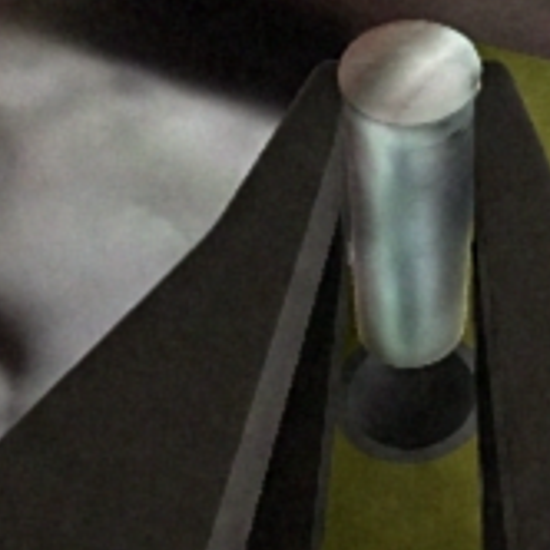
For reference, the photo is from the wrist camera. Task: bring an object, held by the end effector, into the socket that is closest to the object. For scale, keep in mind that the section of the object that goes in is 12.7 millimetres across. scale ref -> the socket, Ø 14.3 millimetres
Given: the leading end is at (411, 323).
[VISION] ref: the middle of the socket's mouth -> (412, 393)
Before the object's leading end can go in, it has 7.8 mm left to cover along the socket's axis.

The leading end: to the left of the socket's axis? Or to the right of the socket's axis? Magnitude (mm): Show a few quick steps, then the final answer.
Leading end at (411, 323), socket at (412, 393)
Gap along the axis ≈ 7.8 mm
Pushed straight in, it lands at (411, 368)
Its miss has a component of 1.1 px to the left
Scale that way ≈ 8.94 px/mm
Offset = 1.1 / 8.94 = 0.1 mm
Answer: left, 0.1 mm

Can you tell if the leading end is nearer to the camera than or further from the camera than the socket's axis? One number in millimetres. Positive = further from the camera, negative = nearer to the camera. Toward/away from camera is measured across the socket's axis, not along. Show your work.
Leading end at (411, 323), socket at (412, 393)
Gap along the axis ≈ 7.8 mm
Pushed straight in, it lands at (411, 368)
Its miss has a component of 24.7 px further from the camera
Scale that way ≈ 7.49 px/mm
Offset = 24.7 / 7.49 = 3.3 mm
Answer: 3.3

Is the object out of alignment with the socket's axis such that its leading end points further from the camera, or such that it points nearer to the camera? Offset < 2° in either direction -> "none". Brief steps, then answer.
If it were straight, the object would be seen about 39° from end-on
It's seen about 35° from end-on
Its back end leans 39 - 35 = 4° nearer to the camera, so its leading end points further from the camera
Answer: further
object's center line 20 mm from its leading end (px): (410, 207)
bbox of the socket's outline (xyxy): [347, 340, 476, 449]
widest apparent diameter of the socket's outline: 129 px
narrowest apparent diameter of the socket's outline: 108 px
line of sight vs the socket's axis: 37°
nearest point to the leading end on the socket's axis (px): (412, 347)
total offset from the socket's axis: 3.3 mm
